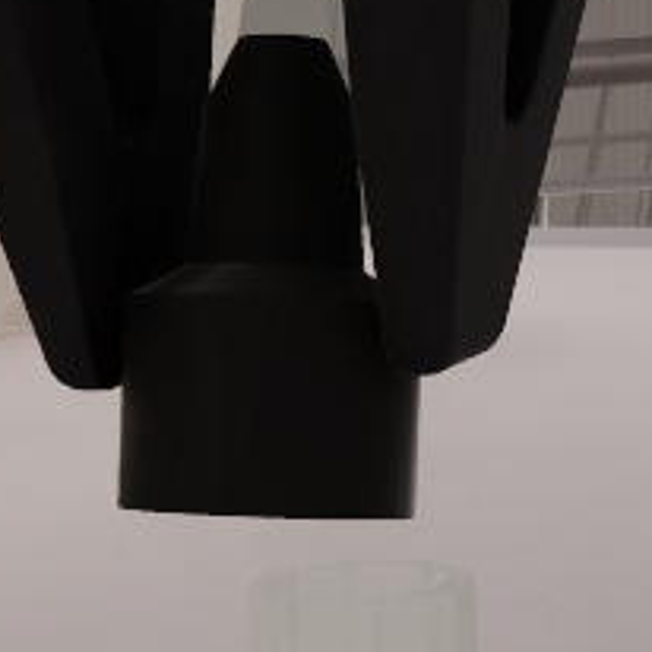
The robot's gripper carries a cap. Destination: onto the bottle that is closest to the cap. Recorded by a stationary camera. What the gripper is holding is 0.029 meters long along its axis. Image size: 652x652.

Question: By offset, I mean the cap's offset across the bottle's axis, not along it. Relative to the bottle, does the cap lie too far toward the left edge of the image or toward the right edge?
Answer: It lies too far toward the left edge.

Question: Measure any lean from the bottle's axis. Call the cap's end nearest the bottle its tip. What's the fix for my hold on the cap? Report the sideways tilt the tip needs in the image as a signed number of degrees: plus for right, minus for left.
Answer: 3°

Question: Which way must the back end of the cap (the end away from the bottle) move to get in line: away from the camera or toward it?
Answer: Toward it

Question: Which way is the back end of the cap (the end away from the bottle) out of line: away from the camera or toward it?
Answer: Away from the camera
